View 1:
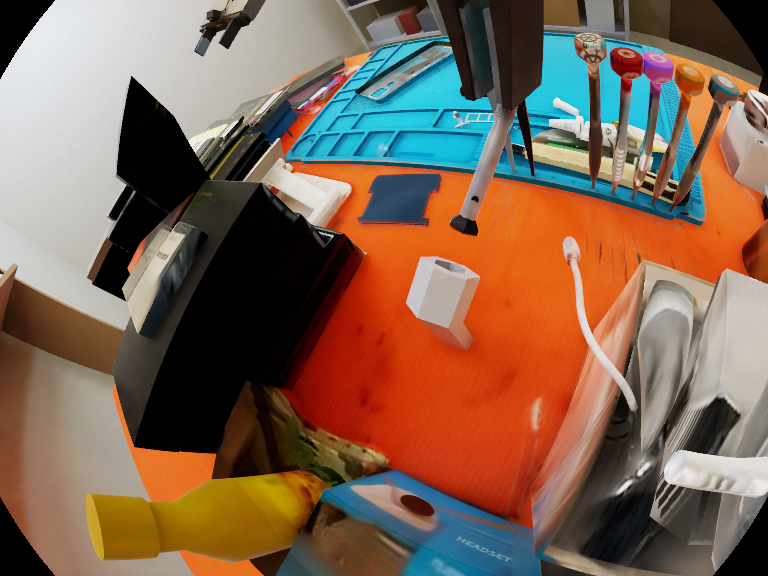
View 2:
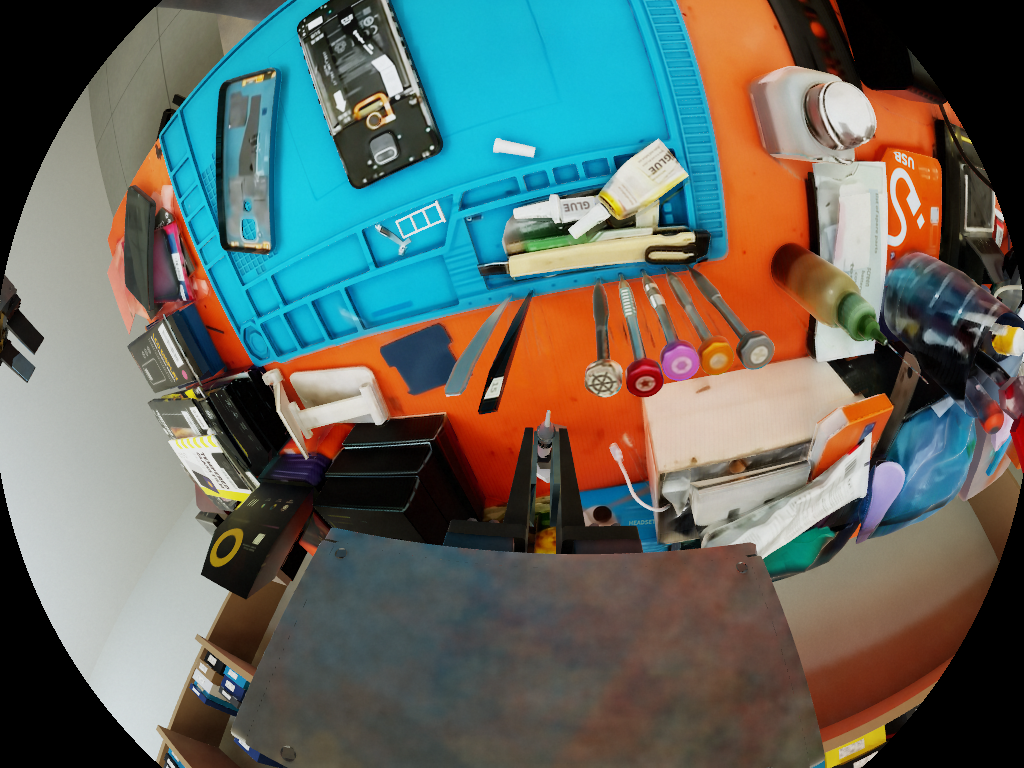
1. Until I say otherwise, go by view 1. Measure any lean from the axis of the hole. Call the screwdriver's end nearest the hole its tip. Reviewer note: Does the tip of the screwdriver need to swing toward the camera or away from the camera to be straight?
The tip needs to swing 8° toward the camera.
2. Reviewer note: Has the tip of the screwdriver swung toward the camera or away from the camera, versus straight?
The tip has swung 8° away from the camera.
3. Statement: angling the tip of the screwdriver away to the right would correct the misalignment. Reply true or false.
true
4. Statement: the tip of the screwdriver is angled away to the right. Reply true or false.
false
